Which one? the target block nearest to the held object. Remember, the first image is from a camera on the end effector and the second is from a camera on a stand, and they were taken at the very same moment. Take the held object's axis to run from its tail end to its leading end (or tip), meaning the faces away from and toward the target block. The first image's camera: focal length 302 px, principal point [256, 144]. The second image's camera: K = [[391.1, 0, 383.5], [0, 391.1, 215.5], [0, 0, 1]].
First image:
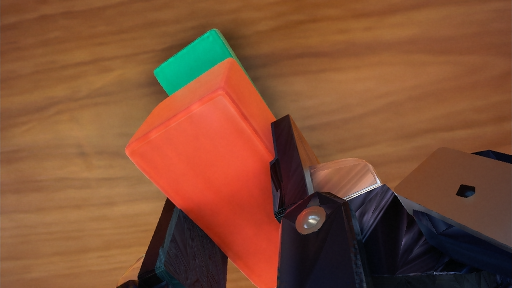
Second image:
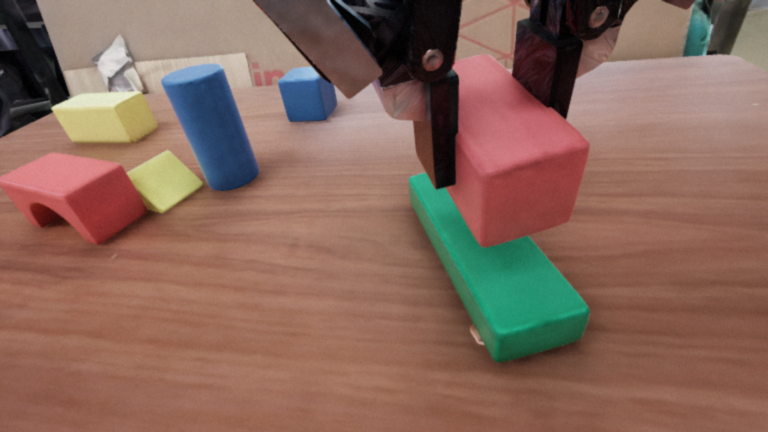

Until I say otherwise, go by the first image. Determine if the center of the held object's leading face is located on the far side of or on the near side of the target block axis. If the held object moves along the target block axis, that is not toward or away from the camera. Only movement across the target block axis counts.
Near side

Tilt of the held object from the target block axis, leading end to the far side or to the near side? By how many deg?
Near side, 9°

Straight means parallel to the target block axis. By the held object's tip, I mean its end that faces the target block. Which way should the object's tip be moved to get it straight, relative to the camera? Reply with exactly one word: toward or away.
away

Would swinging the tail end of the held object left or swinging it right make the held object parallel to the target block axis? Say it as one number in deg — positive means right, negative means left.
-3
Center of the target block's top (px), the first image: [249, 149]
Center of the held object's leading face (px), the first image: [248, 153]
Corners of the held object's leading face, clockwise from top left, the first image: [156, 104], [232, 52], [327, 194], [260, 226]
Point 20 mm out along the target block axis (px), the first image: [246, 171]
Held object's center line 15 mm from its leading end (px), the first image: [247, 179]
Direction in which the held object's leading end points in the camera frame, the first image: [0.00, -0.48, 0.88]
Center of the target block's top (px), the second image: [478, 226]
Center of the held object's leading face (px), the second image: [483, 177]
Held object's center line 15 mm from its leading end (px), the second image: [485, 141]
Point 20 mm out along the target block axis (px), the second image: [479, 179]
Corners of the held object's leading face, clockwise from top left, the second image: [417, 141], [485, 123], [572, 224], [481, 251]
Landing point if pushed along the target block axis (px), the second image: [482, 217]
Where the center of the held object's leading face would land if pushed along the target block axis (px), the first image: [250, 136]

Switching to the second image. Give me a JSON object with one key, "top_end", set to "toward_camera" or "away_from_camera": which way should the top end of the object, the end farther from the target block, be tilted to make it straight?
{"top_end": "away_from_camera"}

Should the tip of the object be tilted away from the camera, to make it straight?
No
